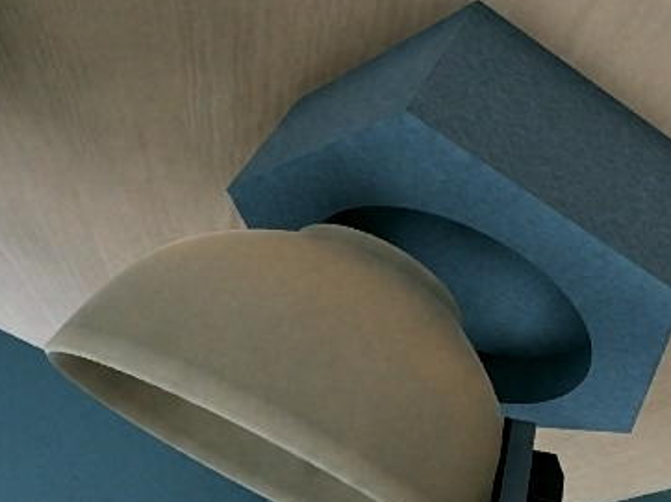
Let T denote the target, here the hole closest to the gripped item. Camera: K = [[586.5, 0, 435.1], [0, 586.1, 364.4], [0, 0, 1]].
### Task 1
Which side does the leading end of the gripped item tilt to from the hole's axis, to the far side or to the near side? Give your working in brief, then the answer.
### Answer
Leading end at [376, 291]
50 mm back along its center line: [274, 466]
If it were straight, that would be at [277, 465]
The difference has a component of 2.8 px to the far side
At about 0.92 px/mm, that's 2.8 / 0.92 = 3.0 mm
Its tail end leans asin(3.0 / 50) = 3° that way, so its leading end points to the near side
Answer: Near side

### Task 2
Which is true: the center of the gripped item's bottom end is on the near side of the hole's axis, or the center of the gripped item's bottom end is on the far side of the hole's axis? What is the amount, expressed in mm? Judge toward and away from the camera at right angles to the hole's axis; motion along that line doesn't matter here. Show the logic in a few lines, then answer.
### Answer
Leading end at [376, 291], hole at [441, 321]
Gap along the axis ≈ 5.2 mm
Pushed straight in, it lands at [385, 276]
Its miss has a component of 13.1 px to the near side
Scale that way ≈ 1.93 px/mm
Offset = 13.1 / 1.93 = 6.8 mm
Answer: Near side, 6.8 mm

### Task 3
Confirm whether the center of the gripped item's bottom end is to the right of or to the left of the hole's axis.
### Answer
Left
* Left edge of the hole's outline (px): [306, 249]
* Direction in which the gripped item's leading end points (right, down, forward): [0.41, -0.82, 0.38]
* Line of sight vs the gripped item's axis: 64°
